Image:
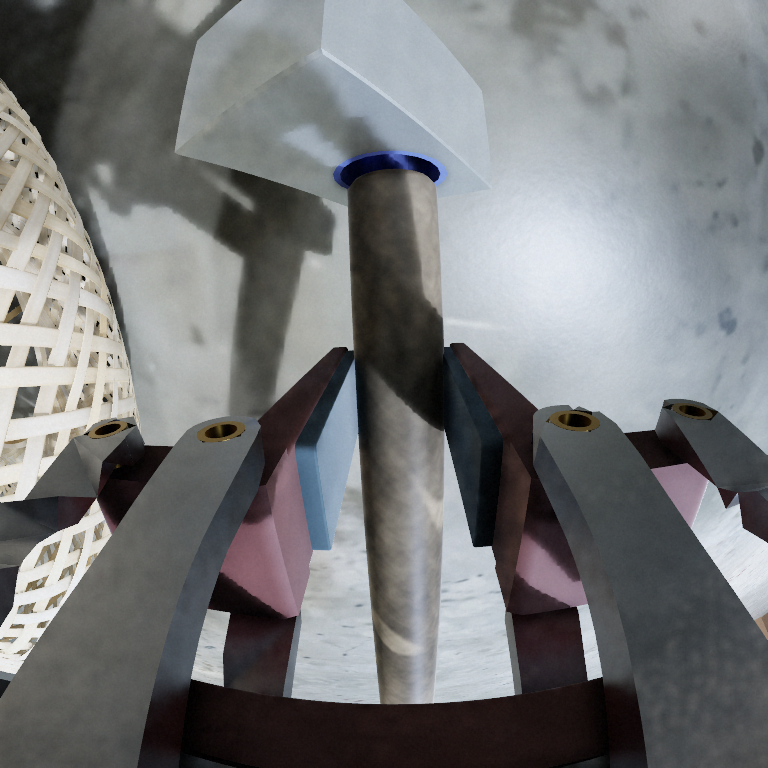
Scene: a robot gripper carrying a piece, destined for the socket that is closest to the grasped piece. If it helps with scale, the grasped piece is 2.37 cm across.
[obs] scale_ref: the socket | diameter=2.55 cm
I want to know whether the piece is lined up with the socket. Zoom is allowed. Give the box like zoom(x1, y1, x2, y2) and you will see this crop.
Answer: zoom(150, 50, 590, 490)
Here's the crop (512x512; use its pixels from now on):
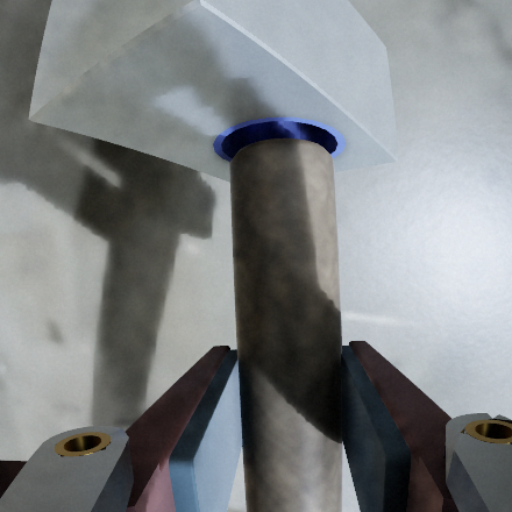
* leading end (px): (281, 155)
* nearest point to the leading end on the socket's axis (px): (279, 147)
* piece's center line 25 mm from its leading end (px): (286, 259)
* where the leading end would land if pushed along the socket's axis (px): (281, 154)
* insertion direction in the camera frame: [-0.02, -0.99, -0.11]
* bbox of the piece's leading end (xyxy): [231, 136, 331, 172]

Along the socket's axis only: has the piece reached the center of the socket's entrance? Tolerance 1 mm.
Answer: yes
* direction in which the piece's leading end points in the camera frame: [-0.04, -0.99, -0.13]

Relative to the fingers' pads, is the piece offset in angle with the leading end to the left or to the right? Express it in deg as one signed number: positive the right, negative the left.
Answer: 0
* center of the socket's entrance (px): (279, 146)
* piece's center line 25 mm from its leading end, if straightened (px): (283, 258)
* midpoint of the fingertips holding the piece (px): (290, 387)
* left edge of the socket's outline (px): (221, 148)
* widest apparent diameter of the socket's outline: 115 px
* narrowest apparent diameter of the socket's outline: 45 px

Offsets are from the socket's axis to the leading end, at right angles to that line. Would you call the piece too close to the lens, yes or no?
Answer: No

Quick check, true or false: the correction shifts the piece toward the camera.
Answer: True

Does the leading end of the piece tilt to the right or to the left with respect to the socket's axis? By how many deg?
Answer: 1° left
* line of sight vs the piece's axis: 68°
